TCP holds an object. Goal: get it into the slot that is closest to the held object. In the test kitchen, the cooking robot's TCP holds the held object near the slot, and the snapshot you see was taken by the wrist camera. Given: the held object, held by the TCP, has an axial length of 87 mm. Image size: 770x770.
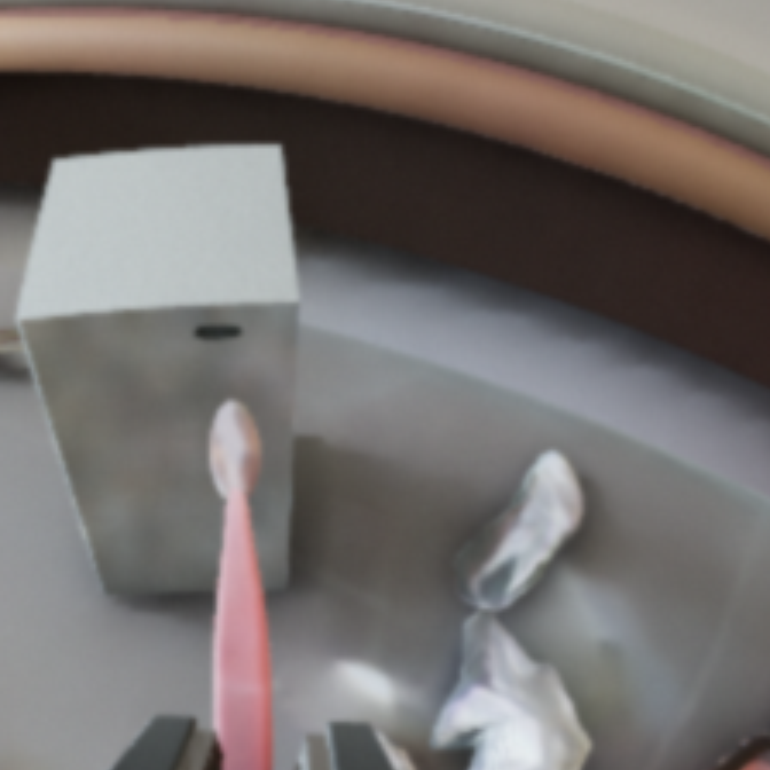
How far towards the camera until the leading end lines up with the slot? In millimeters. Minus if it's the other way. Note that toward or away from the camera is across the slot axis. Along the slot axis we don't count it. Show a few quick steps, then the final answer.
Leading end at (232, 405), slot at (217, 332)
Gap along the axis ≈ 23.2 mm
Pushed straight in, it lands at (229, 300)
Its miss has a component of 32.1 px nearer to the camera
Scale that way ≈ 4.66 px/mm
Offset = 32.1 / 4.66 = 6.9 mm
=> -6.9

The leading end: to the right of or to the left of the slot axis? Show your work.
Leading end at (232, 405), slot at (217, 332)
Gap along the axis ≈ 23.2 mm
Pushed straight in, it lands at (229, 300)
Its miss has a component of 12.6 px to the right
Scale that way ≈ 6.46 px/mm
Offset = 12.6 / 6.46 = 2.0 mm
=> Right

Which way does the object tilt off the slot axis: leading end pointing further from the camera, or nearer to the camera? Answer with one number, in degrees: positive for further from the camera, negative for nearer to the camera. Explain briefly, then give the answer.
Leading end at (232, 405)
50 mm back along its center line: (247, 745)
If it were straight, that would be at (239, 746)
The difference has a component of 1.4 px nearer to the camera
At about 3.25 px/mm, that's 1.4 / 3.25 = 0.4 mm
Its rear end leans asin(0.4 / 50) = 0° that way
=> 0
